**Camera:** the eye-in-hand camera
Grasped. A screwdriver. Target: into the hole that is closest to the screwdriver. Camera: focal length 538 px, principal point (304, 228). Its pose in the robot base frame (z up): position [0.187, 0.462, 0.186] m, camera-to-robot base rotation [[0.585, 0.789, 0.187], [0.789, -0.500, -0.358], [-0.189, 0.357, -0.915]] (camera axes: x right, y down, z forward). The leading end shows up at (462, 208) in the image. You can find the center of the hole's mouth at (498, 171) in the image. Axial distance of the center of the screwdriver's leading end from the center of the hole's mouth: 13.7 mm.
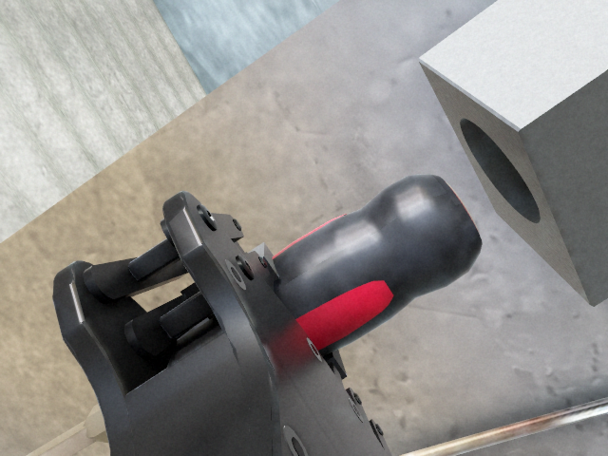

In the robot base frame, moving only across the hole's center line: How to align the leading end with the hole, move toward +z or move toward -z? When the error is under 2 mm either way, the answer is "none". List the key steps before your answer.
Move toward the bottom of the picture ≈ -2.8 mm, along [0.95, 0.07, 0.30]
Move away from the viewer ≈ 2.8 mm, along [0.31, -0.22, -0.92]
z: -2.8 × 0.3 + 2.8 × -0.92 = -3.4 mm
Answer: -z

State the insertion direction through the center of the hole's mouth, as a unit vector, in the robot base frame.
[0.00, 0.97, -0.23]

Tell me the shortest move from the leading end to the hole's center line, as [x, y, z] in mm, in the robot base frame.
[-1.8, -0.8, -3.4]

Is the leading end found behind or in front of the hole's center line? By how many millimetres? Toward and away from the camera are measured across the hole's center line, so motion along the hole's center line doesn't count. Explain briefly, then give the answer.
Leading end at (462, 208), hole at (498, 171)
Gap along the axis ≈ 13.7 mm
Pushed straight in, it lands at (506, 178)
Its miss has a component of 2.3 px toward the viewer
Scale that way ≈ 0.81 px/mm
Offset = 2.3 / 0.81 = 2.8 mm
Answer: in front, 2.8 mm

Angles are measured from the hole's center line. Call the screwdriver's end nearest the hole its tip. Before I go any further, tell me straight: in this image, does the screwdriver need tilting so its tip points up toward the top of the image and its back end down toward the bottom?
Yes

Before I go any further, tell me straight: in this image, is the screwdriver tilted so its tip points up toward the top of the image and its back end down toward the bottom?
No

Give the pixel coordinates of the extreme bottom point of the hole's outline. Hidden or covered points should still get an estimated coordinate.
(537, 224)

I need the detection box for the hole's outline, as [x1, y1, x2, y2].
[460, 118, 540, 223]

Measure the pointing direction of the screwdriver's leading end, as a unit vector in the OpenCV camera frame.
[0.84, -0.52, -0.12]

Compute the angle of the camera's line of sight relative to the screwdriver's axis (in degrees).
82°

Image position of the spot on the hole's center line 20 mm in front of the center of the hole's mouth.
(435, 214)

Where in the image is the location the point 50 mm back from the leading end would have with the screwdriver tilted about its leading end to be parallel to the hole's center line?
(309, 311)
